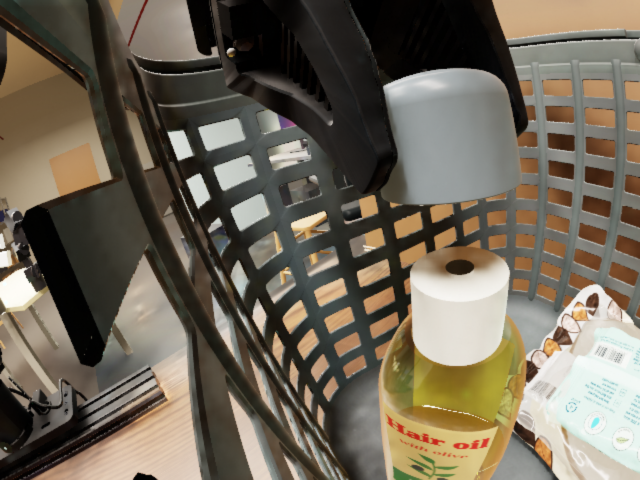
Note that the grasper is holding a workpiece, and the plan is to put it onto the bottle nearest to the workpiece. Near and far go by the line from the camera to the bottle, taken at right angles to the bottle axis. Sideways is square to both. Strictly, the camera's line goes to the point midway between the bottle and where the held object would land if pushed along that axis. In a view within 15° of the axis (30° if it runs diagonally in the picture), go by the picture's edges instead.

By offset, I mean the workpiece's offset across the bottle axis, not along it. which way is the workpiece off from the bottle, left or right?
left
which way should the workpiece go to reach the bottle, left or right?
right
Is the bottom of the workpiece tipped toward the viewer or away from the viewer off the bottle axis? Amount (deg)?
3 deg toward
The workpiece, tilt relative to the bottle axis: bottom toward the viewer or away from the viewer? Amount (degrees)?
3 deg toward
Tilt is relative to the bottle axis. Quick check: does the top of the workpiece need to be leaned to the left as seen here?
No.
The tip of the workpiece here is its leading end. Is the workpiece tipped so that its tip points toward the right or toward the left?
Its tip points toward the right.
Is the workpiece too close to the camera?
Yes.
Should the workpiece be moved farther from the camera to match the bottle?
Yes
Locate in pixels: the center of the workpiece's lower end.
[451, 184]
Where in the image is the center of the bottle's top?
[460, 266]
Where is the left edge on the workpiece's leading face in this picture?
[383, 193]
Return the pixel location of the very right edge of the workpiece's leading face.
[520, 177]
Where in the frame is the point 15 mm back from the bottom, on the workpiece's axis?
[440, 121]
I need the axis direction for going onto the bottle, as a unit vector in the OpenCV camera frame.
[0.22, 0.90, 0.38]
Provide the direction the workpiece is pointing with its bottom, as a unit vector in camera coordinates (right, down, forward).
[0.24, 0.92, 0.31]
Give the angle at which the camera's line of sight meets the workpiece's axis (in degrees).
78
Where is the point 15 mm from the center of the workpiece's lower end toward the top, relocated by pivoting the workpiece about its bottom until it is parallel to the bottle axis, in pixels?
[443, 120]
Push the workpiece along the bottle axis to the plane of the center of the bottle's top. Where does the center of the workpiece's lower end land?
[455, 268]
